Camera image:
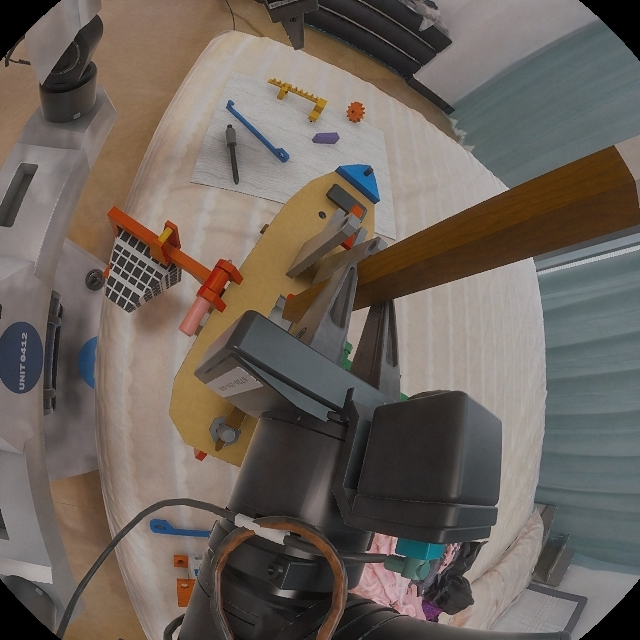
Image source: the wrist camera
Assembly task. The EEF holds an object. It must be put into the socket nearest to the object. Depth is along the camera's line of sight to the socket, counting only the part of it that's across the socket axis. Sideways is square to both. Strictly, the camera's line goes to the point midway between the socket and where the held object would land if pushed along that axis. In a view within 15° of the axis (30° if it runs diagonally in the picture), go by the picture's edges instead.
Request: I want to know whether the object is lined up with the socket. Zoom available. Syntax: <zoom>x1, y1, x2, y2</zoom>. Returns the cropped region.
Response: <zoom>230, 270, 330, 370</zoom>
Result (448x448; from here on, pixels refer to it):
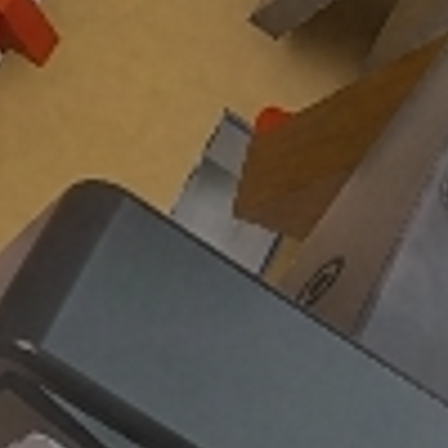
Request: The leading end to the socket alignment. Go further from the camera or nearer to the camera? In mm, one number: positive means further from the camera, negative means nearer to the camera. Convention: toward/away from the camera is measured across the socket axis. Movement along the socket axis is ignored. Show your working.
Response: Leading end at (291, 181), socket at (240, 202)
Gap along the axis ≈ 26.6 mm
Pushed straight in, it lands at (239, 204)
Its miss has a component of 2.3 px nearer to the camera
Scale that way ≈ 4.35 px/mm
Offset = 2.3 / 4.35 = 0.5 mm
Answer: 0.5
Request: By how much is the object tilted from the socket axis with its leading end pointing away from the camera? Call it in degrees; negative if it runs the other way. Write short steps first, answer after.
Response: If it were straight, the object would be seen about 27° from end-on
It's seen about 28° from end-on
Its back end leans 28 - 27 = 1° further from the camera, so its leading end points nearer to the camera
Answer: -1
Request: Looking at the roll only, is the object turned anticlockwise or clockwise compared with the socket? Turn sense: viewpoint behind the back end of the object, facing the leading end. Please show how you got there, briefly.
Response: Across its leading end, its midline runs from (278, 235) to (303, 129)
Matched to the socket, that would run from (266, 229) to (315, 135)
So it's rolled about 14° anticlockwise
Answer: anticlockwise
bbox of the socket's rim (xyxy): [157, 109, 318, 295]
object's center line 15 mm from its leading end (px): (326, 166)
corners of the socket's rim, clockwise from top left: (227, 109), (318, 171), (255, 295), (157, 234)
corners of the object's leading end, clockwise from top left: (254, 110), (351, 147), (328, 252), (227, 217)
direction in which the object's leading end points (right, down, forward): [-0.50, 0.16, 0.85]
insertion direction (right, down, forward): [-0.49, 0.15, 0.86]
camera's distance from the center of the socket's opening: 26.7 cm
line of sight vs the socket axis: 24°
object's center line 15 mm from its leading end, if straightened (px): (325, 166)
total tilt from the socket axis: 1°
